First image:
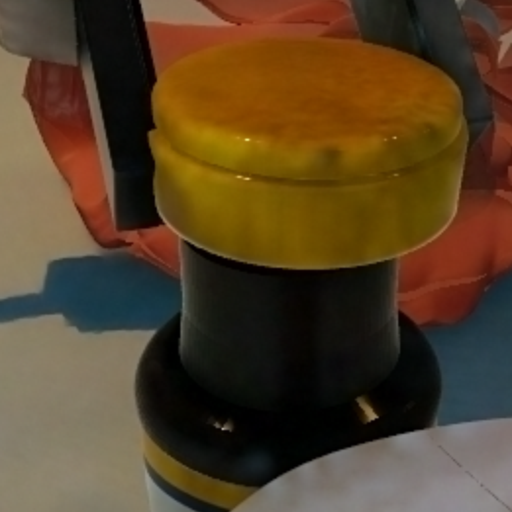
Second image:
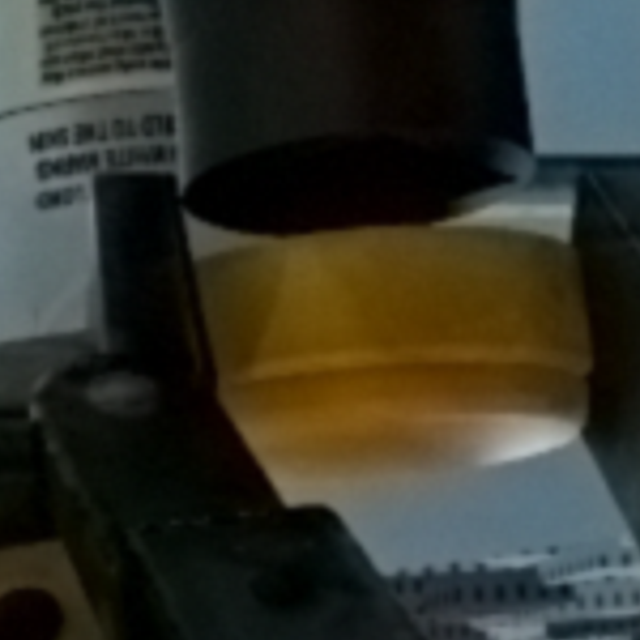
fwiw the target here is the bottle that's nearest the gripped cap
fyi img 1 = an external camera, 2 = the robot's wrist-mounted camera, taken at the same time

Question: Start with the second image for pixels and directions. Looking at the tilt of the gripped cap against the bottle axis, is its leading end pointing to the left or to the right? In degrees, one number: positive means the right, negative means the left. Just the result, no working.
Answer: 0

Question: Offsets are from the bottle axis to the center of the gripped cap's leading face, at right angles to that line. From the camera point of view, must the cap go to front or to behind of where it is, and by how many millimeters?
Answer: To front, 6.2 mm

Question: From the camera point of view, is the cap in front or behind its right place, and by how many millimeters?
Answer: Behind, 6.2 mm

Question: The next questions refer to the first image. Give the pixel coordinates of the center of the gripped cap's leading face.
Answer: (308, 191)

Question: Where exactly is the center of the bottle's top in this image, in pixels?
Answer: (290, 218)

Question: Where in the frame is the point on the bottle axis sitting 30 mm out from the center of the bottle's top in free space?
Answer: (289, 9)

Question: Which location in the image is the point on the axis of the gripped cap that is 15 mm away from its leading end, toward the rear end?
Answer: (309, 84)

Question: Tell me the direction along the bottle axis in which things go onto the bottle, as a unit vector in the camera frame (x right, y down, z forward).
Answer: [-0.05, 0.85, 0.52]

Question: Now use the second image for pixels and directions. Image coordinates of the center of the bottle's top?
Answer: (358, 189)

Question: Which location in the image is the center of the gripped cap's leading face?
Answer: (361, 285)

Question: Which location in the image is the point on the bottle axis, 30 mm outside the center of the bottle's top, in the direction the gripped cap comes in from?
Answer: (383, 528)

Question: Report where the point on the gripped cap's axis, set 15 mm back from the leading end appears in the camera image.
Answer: (373, 450)

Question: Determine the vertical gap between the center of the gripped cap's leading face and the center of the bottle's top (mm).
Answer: 7.2 mm

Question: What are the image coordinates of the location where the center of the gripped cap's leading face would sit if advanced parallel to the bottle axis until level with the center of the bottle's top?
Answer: (355, 208)

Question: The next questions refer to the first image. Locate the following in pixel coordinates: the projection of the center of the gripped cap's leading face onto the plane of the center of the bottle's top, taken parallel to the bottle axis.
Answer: (308, 238)

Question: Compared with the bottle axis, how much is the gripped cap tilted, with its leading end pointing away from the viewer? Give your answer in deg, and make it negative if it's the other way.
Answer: 0

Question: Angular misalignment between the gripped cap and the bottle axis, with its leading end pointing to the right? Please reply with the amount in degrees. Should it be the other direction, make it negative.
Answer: 0
